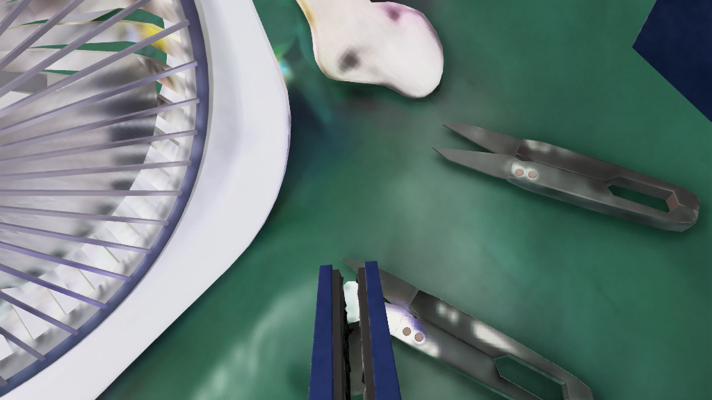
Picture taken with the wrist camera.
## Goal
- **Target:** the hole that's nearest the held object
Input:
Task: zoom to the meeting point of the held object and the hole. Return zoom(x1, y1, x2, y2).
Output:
zoom(310, 250, 420, 360)
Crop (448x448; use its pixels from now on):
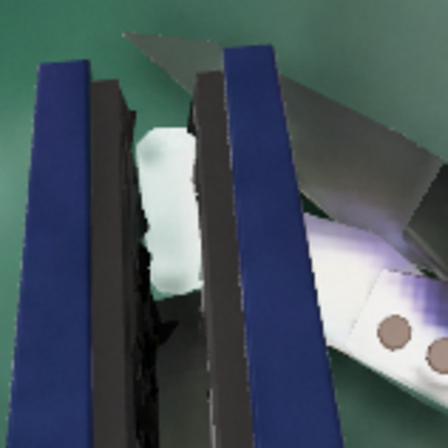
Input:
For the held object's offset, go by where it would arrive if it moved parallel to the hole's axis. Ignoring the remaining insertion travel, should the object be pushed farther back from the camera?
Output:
Yes.
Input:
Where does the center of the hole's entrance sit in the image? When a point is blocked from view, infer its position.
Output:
(143, 342)
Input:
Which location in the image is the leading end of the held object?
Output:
(185, 288)
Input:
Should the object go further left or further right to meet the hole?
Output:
left
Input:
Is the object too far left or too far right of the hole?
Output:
right
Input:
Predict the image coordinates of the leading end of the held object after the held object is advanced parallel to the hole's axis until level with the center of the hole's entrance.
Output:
(201, 352)
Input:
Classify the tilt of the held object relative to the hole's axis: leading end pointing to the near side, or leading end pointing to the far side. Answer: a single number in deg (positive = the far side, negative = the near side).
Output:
-13
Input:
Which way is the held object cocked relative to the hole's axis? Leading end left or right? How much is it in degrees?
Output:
7° left
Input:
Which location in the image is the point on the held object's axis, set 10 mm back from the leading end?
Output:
(173, 169)
